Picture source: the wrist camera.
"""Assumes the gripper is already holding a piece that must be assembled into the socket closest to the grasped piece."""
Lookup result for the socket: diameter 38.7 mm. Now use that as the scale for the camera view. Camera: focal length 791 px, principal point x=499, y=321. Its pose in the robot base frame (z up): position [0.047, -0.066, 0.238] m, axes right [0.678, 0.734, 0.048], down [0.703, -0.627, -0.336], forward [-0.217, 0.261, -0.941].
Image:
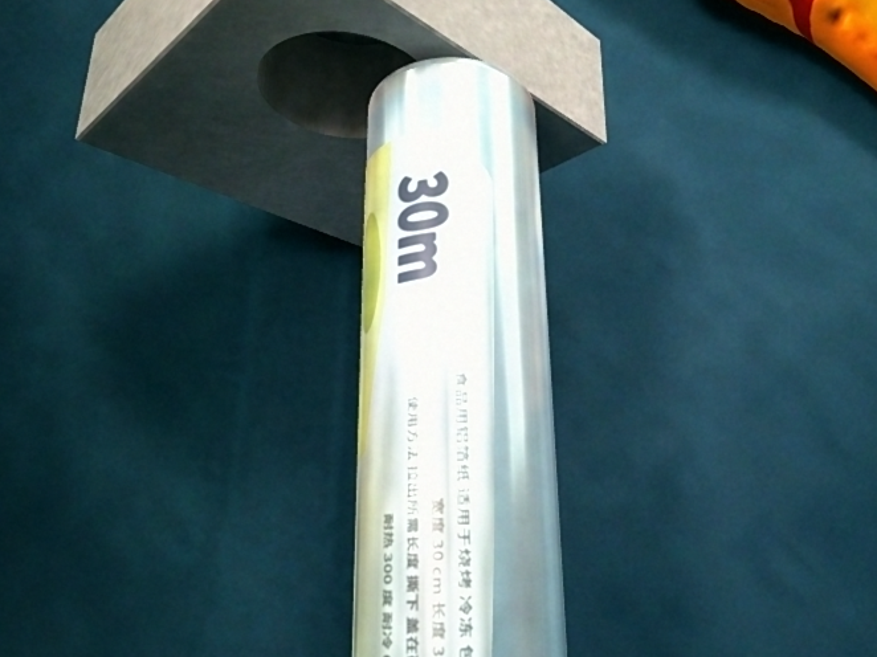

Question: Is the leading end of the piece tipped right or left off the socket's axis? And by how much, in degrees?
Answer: left, 1 deg
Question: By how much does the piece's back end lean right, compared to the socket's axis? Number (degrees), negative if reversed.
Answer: 1
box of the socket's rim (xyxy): [256, 31, 433, 138]
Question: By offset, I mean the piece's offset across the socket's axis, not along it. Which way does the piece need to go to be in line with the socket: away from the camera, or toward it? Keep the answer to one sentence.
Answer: It needs to go toward the camera.
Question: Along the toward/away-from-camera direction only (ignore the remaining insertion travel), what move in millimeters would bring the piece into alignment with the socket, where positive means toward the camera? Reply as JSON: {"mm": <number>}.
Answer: {"mm": 2}
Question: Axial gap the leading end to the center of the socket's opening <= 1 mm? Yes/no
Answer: yes
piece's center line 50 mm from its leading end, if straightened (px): x=450, y=309
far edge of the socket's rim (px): x=349, y=138
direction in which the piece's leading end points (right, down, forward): [-0.03, -0.94, 0.34]
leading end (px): x=452, y=106
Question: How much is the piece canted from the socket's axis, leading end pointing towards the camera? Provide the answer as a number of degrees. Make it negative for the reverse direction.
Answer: -1
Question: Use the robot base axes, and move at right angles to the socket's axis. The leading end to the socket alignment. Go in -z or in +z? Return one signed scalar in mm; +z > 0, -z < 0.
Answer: 5
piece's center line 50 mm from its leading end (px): x=455, y=309
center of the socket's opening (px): x=346, y=90
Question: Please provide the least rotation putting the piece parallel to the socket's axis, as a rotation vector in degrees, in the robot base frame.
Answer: [0, 0, -1]
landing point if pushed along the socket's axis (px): x=452, y=104
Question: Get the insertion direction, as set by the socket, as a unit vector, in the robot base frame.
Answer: [-0.74, 0.67, 0.00]
